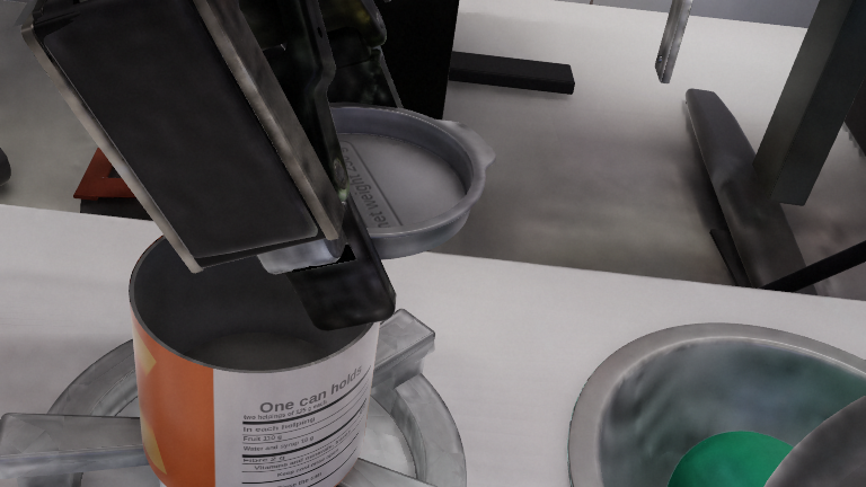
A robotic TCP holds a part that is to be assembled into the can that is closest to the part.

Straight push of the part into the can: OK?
Not yet. Shift the part 25 mm to the left and 24 mm nearer to the camera. Then push it straight in.
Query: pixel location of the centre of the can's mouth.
(259, 283)
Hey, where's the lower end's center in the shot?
(361, 191)
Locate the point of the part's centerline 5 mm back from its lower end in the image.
(362, 176)
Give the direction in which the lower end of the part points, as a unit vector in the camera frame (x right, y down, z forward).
[-0.10, 0.79, 0.60]
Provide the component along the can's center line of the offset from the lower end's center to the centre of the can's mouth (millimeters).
14 mm
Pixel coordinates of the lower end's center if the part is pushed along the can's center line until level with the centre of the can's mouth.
(357, 233)
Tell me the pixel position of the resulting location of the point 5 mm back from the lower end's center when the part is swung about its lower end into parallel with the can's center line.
(363, 176)
